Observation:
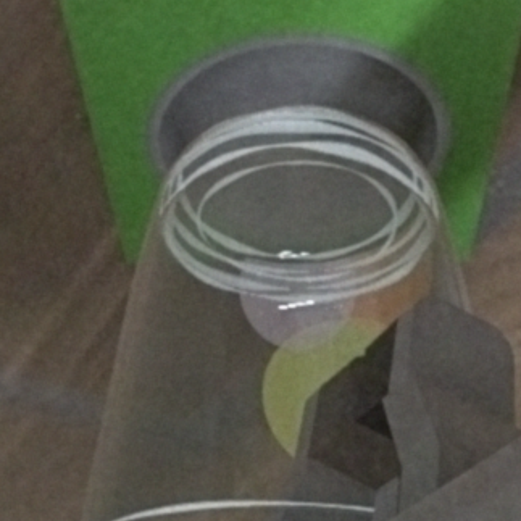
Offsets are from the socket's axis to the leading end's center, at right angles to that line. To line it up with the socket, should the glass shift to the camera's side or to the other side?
the camera's side
